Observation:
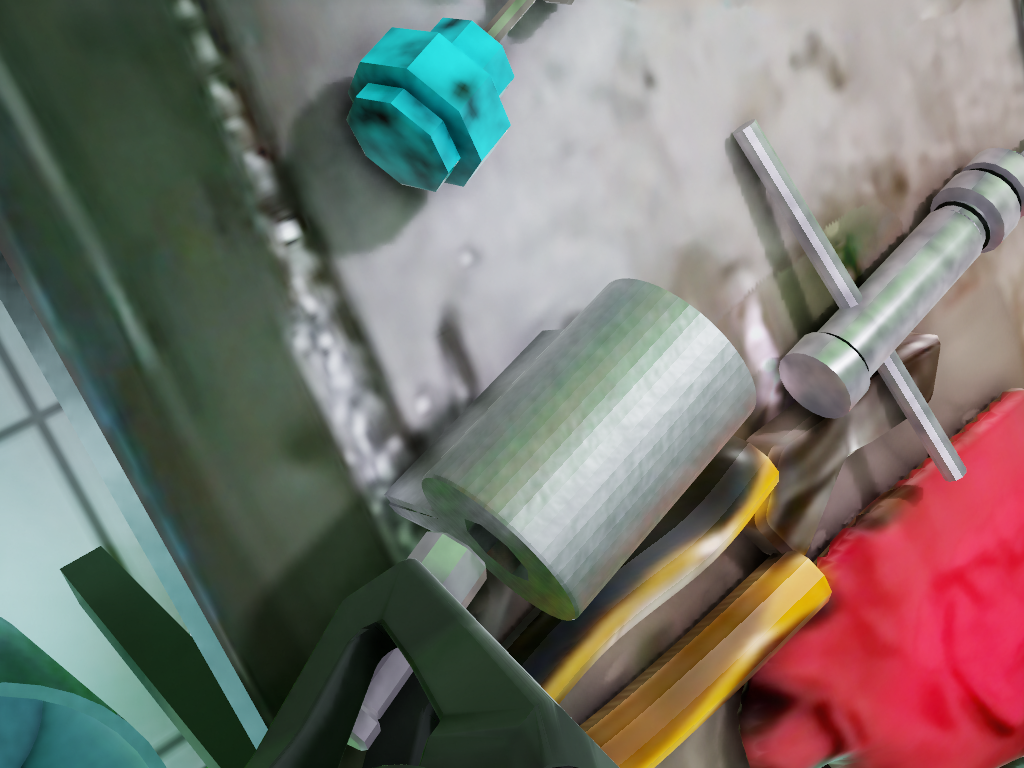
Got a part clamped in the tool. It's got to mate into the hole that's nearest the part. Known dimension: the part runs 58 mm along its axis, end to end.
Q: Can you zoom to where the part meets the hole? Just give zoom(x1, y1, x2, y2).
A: zoom(260, 428, 600, 768)
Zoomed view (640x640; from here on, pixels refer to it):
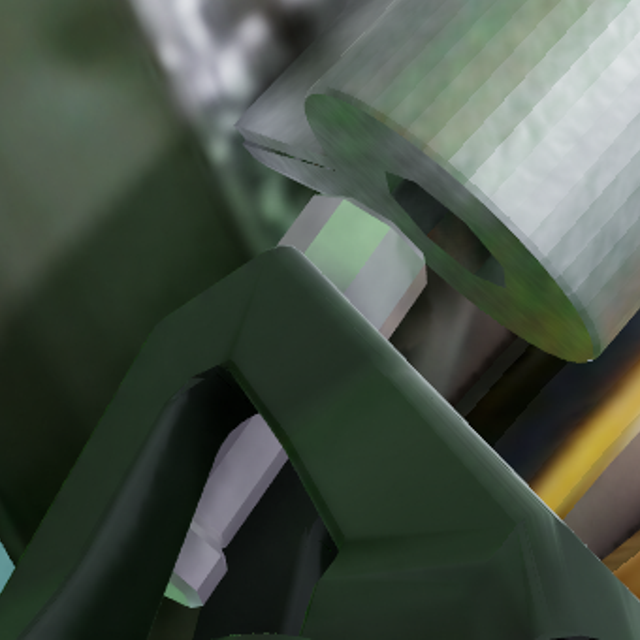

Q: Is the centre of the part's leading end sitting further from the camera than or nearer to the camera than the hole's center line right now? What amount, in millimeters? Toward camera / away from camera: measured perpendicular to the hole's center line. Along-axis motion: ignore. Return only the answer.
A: nearer, 4.2 mm

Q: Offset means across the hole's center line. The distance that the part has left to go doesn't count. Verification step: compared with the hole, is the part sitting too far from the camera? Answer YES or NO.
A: NO

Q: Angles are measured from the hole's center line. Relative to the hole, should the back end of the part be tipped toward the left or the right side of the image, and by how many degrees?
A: Toward the left side, 7 degrees

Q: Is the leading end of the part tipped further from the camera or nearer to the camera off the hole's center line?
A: further
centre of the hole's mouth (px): (445, 229)
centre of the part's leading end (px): (375, 233)
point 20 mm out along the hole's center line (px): (290, 400)
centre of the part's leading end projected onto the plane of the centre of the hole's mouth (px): (416, 188)
